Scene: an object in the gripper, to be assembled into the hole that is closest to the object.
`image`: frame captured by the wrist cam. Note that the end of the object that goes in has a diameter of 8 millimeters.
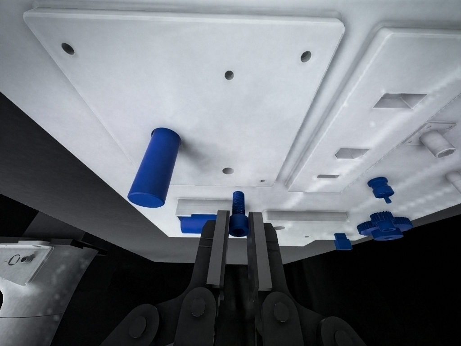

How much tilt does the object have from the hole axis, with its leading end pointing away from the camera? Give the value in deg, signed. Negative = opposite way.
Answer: 15
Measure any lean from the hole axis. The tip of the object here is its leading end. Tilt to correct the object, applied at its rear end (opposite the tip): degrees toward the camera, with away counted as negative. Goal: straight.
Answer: -15°
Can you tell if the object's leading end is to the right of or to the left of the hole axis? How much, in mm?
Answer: Right, 7.5 mm
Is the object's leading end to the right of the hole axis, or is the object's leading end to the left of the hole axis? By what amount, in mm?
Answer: Right, 7.5 mm
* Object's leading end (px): (238, 194)
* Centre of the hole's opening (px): (228, 171)
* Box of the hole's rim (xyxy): [222, 167, 234, 174]
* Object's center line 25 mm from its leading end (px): (238, 226)
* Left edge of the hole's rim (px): (222, 171)
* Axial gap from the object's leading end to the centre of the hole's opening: 20.0 mm
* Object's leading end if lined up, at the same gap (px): (227, 194)
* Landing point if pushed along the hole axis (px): (238, 171)
